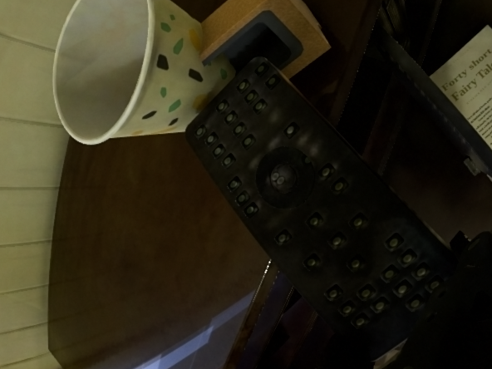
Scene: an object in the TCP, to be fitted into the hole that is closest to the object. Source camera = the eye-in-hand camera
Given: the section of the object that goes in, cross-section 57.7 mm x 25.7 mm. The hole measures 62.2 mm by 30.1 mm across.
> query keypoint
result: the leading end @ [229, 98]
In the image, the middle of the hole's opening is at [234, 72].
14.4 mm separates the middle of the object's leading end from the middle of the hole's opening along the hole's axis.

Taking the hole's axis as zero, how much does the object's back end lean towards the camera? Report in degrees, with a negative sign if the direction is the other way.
-13
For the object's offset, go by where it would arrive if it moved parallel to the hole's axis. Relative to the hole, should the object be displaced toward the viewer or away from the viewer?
Toward the viewer
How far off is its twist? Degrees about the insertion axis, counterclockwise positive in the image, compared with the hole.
-4
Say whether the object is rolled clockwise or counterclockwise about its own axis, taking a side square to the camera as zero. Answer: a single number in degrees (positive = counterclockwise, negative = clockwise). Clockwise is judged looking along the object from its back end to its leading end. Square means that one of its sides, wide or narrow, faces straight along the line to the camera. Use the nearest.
14
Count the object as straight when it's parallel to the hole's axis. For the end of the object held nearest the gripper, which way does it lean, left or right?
right
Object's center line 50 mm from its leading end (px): [288, 171]
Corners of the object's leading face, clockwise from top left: [255, 53], [274, 69], [207, 137], [182, 129]
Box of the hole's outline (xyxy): [176, 19, 295, 116]
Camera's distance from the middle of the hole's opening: 18.8 cm
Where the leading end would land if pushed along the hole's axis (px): [226, 81]
